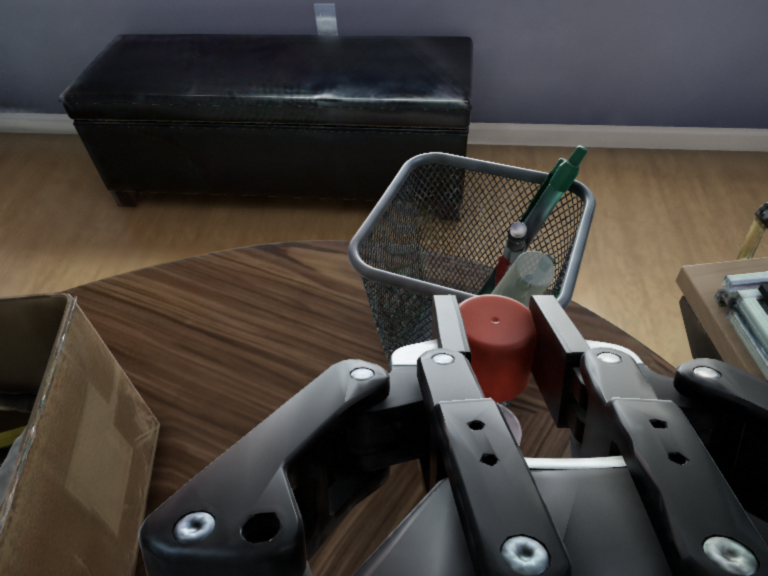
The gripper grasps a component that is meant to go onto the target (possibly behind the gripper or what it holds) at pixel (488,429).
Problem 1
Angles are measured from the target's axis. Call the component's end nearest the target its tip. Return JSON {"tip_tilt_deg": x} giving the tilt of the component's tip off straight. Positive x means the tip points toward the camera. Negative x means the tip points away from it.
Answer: {"tip_tilt_deg": 9}
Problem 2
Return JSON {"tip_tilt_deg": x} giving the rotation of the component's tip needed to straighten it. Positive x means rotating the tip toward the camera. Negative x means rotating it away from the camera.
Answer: {"tip_tilt_deg": -9}
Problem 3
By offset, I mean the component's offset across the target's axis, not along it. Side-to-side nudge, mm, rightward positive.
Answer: 4.3 mm
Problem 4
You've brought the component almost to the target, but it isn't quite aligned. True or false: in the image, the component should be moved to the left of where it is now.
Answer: False
